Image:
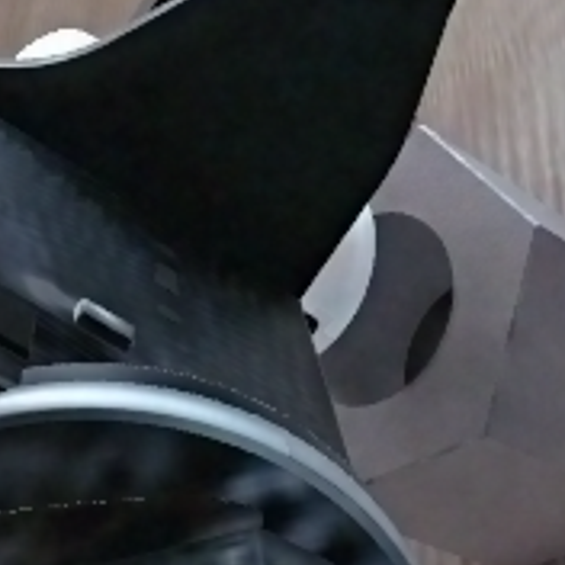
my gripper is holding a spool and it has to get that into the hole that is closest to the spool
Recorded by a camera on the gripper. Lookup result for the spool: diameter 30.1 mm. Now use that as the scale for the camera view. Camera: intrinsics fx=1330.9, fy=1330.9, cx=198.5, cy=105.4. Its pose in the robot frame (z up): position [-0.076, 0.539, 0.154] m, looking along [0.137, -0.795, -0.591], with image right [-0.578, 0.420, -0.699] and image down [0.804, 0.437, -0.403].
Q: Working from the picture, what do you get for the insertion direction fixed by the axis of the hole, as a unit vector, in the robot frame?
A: [0.00, 0.00, -1.00]

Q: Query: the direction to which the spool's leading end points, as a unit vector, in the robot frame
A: [-0.02, 0.00, -1.00]

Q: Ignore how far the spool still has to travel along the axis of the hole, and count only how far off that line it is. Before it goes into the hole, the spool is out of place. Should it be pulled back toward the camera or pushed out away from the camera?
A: Pushed out

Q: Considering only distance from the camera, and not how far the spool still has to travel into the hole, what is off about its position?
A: It is too close to the camera

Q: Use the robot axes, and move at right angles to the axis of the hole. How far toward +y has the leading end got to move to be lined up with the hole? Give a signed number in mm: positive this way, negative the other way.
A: -2.2

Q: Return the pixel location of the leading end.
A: (294, 268)

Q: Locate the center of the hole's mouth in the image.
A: (369, 306)

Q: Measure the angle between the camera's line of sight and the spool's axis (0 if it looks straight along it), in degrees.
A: 47.4°

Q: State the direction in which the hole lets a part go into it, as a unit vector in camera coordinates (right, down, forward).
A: [0.70, 0.40, 0.59]

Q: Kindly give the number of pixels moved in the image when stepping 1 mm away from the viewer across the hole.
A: 4.8

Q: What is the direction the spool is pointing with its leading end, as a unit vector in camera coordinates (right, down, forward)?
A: [0.71, 0.39, 0.59]

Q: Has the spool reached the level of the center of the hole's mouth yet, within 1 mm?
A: no

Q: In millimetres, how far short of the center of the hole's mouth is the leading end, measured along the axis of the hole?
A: 19.9 mm

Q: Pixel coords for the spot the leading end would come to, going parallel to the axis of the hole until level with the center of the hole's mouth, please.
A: (380, 311)
